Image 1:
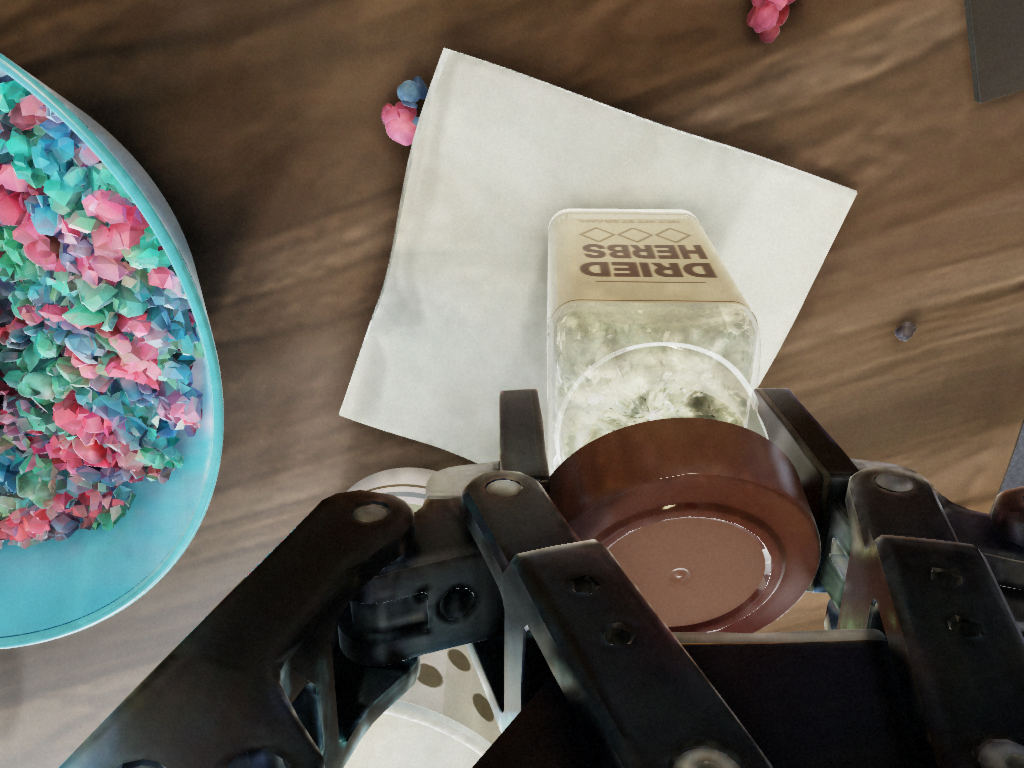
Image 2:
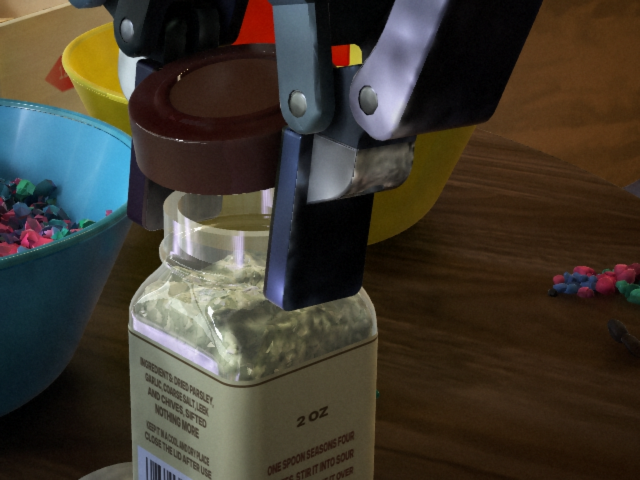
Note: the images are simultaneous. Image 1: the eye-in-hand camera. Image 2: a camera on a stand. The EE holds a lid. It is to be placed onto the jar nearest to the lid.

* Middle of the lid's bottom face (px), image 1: [666, 516]
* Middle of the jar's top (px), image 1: [665, 465]
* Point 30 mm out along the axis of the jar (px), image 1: [690, 569]
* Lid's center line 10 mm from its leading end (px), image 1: [676, 563]
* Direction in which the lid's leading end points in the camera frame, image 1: [-0.02, -0.63, 0.78]
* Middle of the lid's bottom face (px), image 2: [242, 141]
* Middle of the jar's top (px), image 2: [252, 204]
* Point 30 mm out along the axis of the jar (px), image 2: [252, 66]
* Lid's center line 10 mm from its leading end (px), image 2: [235, 98]
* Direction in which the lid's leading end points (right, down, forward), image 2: [0.12, 0.84, 0.52]
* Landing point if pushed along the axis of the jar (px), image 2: [242, 204]
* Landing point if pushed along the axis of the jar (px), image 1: [656, 472]
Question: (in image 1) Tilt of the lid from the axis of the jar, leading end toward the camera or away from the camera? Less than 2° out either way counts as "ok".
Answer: Toward
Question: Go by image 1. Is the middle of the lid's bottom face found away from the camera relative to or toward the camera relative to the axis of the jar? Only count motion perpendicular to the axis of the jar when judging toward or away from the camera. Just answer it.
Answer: Away
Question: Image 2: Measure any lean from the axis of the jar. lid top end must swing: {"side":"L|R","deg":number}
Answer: {"side":"R","deg":7.8}
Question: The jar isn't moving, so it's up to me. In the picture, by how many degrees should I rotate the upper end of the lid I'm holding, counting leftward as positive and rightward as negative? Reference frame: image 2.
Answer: -7.8°
